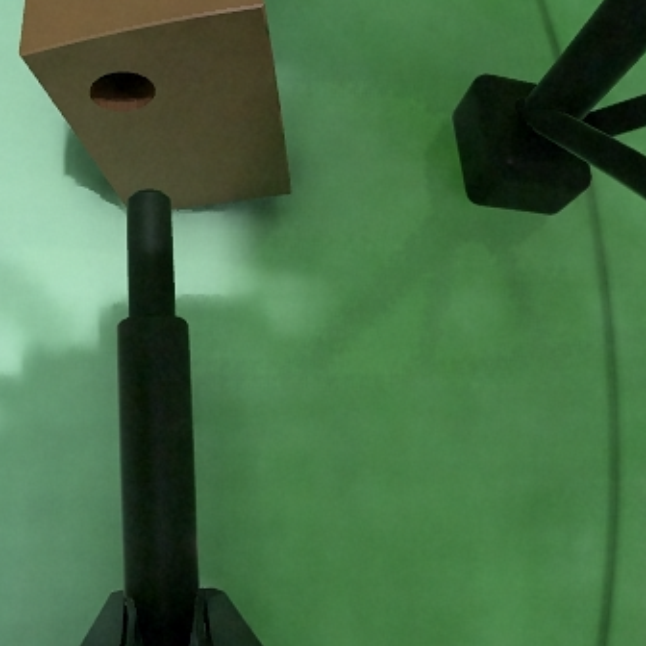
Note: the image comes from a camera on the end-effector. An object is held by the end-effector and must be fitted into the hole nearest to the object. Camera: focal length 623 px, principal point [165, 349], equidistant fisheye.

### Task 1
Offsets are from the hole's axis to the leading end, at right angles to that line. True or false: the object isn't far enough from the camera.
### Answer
True
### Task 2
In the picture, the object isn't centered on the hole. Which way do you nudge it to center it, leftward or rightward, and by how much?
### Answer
Leftward, 4.3 mm
